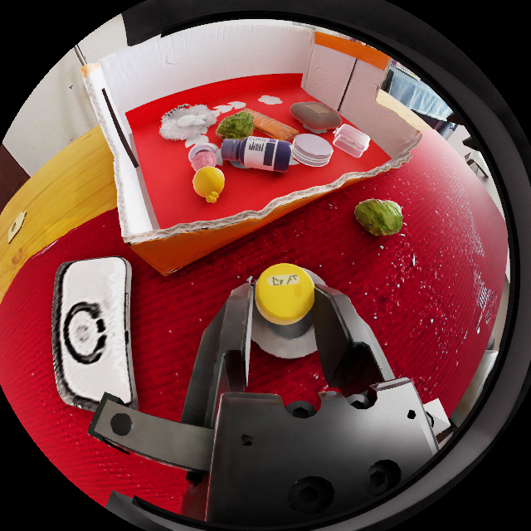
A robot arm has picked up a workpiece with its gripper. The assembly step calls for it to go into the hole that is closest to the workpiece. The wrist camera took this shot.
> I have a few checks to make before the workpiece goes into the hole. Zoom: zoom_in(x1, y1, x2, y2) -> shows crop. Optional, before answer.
zoom_in(190, 210, 340, 360)
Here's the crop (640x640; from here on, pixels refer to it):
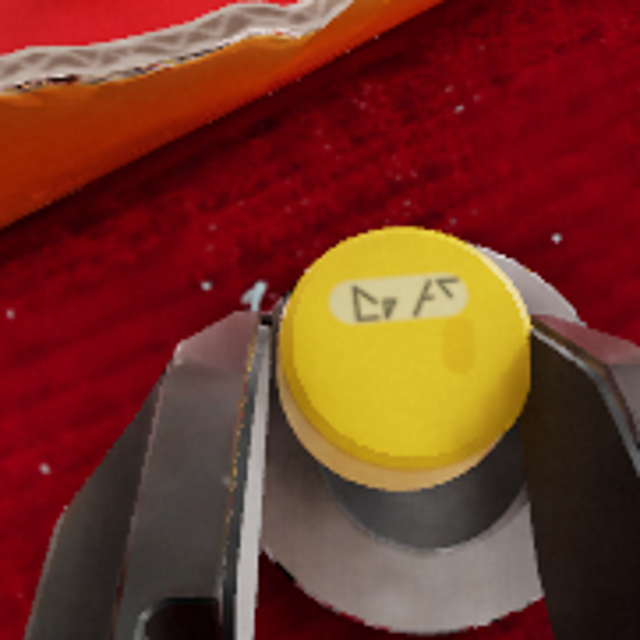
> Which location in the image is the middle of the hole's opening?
[434, 430]
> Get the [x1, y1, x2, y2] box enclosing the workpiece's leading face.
[278, 262, 515, 489]
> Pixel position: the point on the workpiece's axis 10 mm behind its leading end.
[408, 346]
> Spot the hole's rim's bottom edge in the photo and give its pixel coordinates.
[436, 551]
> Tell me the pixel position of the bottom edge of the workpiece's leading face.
[402, 490]
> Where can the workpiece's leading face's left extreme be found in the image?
[277, 371]
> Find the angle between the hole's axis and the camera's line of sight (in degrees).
14
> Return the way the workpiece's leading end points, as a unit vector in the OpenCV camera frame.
[-0.04, 0.45, 0.89]
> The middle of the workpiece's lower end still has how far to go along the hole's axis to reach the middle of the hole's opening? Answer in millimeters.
Can't tell exactly from nearly end-on: roughly 0 to 5 mm. A side view would settle it.
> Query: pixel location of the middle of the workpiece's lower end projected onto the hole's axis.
[439, 427]
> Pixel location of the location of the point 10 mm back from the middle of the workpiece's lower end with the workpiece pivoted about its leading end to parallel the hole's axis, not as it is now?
[413, 355]
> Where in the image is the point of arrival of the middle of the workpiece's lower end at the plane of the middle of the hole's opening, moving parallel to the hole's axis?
[394, 375]
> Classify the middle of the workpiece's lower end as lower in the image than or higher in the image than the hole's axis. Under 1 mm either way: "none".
Higher
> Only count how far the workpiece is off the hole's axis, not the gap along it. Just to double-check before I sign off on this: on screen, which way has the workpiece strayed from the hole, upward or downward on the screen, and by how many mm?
Upward, 7.3 mm
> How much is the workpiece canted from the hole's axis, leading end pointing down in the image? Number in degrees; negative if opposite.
7
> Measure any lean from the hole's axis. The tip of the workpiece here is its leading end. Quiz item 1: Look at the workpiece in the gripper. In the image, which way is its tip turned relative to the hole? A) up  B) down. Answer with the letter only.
B
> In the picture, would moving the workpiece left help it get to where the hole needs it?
No
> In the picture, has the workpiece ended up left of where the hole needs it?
Yes
